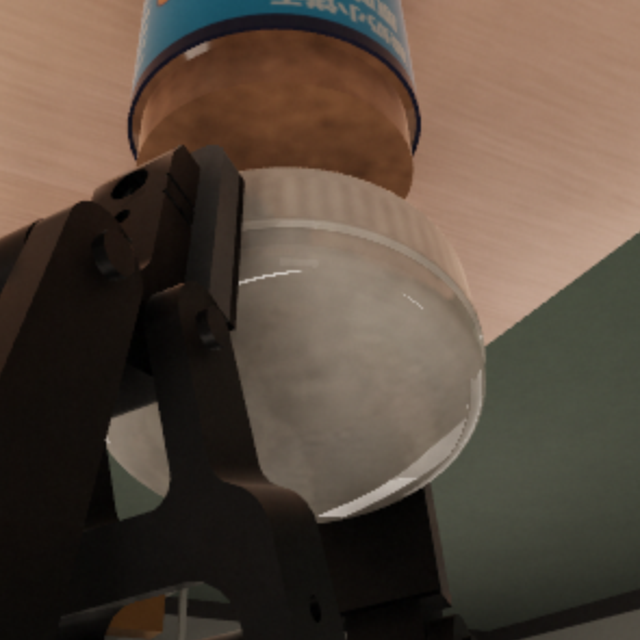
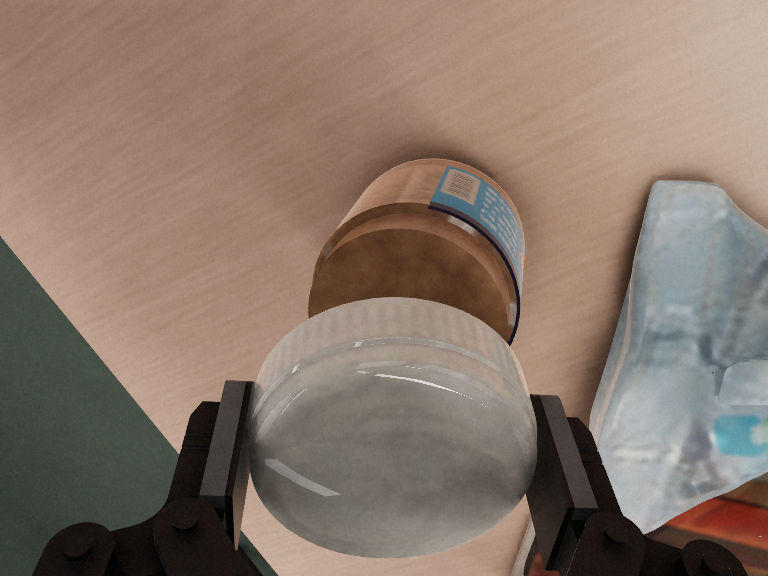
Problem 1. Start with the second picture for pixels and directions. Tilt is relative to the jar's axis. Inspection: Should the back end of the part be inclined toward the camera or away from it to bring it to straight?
The back end should be inclined 5.2° toward the camera.

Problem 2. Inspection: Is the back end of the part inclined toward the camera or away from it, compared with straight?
The back end is inclined 5.2° away from the camera.

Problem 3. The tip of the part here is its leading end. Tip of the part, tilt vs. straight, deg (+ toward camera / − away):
5.2°

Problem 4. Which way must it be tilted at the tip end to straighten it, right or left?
right

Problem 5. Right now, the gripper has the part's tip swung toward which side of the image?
Left

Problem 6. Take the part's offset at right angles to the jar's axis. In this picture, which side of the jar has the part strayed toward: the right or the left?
It has strayed toward the right.

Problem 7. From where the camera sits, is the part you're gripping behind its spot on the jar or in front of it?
Behind

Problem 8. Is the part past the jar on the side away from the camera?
Yes
